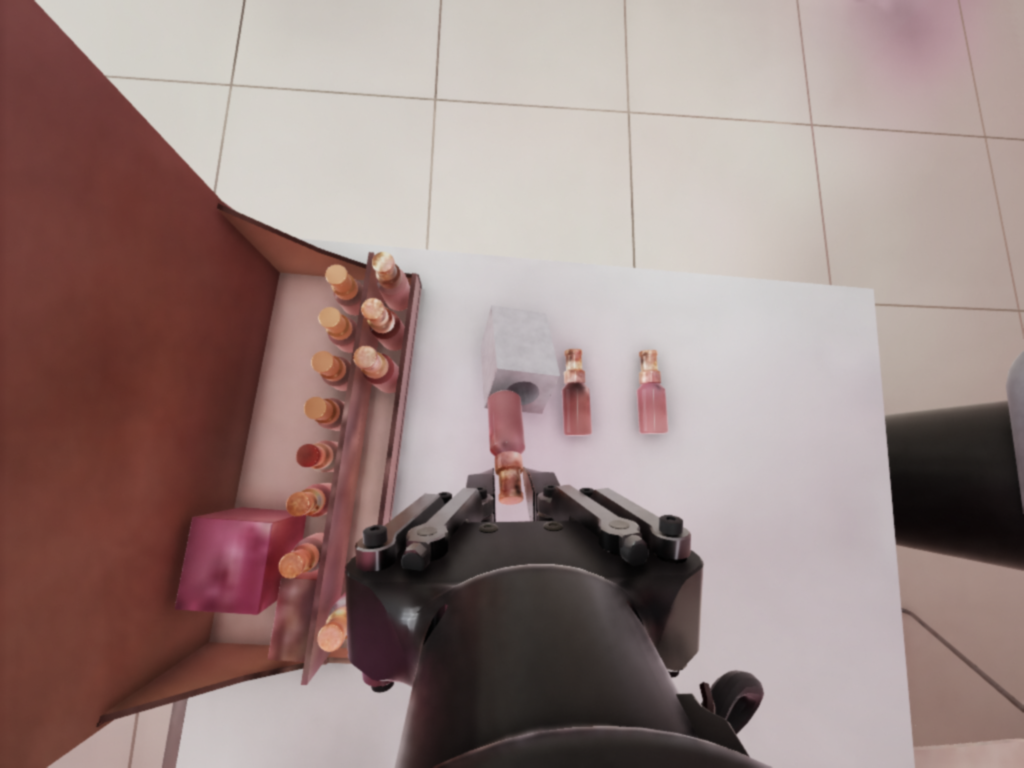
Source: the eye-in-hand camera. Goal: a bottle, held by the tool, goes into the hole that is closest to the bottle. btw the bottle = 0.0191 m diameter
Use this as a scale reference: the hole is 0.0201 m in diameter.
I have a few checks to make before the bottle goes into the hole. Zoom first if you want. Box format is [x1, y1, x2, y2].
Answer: [410, 360, 580, 530]
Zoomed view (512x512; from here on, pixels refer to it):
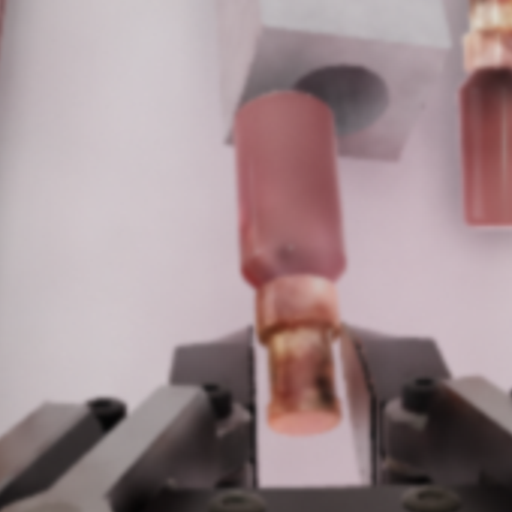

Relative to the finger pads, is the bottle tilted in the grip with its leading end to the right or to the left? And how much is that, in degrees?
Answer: Left, 2°

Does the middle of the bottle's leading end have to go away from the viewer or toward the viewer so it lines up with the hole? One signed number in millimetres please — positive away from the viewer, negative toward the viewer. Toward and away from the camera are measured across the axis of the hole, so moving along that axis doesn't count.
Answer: 3.0

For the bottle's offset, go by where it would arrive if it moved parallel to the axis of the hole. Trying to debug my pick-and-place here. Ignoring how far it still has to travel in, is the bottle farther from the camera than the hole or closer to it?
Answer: Closer

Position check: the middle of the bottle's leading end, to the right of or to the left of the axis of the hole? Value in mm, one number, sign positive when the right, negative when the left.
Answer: -10.6

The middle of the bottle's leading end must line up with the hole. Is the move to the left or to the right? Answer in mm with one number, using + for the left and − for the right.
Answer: -10.6

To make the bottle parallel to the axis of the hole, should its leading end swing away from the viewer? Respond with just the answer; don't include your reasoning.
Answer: Yes

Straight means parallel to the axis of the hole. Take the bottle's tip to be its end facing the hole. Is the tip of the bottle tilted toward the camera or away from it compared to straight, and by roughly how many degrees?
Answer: Toward the camera, 11°
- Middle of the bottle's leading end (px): (283, 114)
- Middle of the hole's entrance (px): (337, 101)
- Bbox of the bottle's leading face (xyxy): [233, 87, 332, 139]
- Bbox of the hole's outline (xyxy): [285, 64, 389, 136]
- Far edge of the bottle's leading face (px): (287, 138)
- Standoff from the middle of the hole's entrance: 4.3 mm
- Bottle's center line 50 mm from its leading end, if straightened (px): (305, 343)
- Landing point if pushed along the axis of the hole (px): (281, 97)
